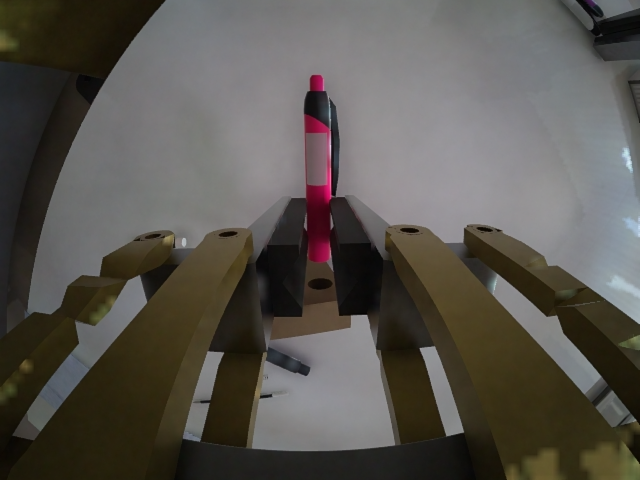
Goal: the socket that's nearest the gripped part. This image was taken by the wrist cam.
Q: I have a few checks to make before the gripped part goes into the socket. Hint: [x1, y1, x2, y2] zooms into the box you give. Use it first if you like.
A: [270, 160, 410, 300]
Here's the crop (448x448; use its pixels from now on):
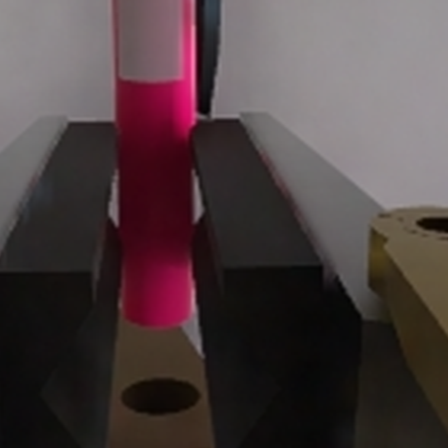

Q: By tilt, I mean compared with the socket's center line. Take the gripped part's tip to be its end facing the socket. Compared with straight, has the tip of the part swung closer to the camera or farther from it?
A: farther

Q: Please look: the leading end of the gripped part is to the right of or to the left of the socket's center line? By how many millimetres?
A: 0.0 mm

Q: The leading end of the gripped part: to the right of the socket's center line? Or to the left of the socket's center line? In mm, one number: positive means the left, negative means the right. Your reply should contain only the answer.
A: 0.0

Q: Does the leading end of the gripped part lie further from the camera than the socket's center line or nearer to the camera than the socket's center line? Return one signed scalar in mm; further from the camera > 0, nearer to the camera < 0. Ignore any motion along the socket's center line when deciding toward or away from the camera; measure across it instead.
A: 1.5

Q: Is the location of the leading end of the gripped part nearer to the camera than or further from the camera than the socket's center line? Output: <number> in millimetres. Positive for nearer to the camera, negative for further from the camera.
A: -1.5

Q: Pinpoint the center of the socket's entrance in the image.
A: (160, 395)

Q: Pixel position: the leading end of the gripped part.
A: (157, 310)

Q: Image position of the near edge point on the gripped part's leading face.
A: (158, 328)

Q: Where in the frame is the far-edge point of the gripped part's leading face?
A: (157, 293)

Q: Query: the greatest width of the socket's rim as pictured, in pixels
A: 80

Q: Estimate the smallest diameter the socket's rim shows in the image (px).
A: 37

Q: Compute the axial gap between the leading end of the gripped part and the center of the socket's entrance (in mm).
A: 13.9

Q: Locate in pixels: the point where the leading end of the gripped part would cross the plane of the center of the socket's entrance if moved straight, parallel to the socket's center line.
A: (160, 391)

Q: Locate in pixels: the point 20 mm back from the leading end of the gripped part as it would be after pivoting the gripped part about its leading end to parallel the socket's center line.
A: (153, 182)
